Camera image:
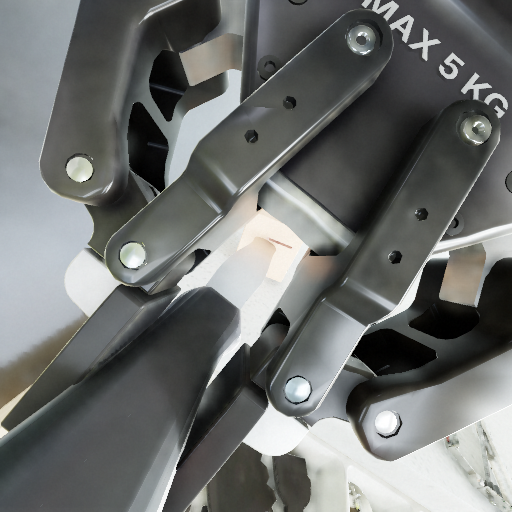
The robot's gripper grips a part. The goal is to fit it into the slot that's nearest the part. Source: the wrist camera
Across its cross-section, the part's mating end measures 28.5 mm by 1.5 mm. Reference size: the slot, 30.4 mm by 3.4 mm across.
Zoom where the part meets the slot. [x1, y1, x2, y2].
[190, 170, 320, 300]
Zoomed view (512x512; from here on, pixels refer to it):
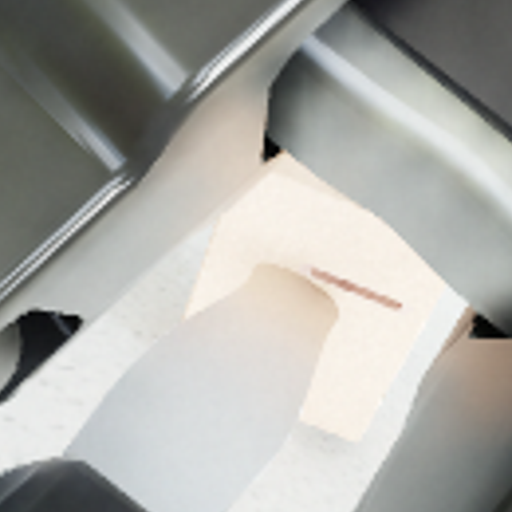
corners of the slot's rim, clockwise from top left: [312, 266], [403, 303], [398, 311], [308, 275]
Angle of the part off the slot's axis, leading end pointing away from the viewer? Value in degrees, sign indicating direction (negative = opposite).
14
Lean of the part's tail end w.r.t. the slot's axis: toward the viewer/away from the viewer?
toward
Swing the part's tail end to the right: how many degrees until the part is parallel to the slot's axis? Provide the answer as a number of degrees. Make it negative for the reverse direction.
3
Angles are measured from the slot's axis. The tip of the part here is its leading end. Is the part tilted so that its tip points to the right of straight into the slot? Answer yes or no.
yes
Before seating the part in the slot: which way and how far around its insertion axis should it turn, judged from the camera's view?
counterclockwise 8°
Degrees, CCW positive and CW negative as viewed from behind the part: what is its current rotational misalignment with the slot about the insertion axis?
-8°
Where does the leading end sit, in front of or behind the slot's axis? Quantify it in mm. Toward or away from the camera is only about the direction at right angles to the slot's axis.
0 mm
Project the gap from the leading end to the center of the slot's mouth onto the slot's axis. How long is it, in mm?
Unclear at this size: roughly 0 to 13 mm. A closer look would help.
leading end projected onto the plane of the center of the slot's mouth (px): [306, 278]
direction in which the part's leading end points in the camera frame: [0.19, -0.26, 0.95]
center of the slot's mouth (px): [355, 289]
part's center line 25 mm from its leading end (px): [294, 296]
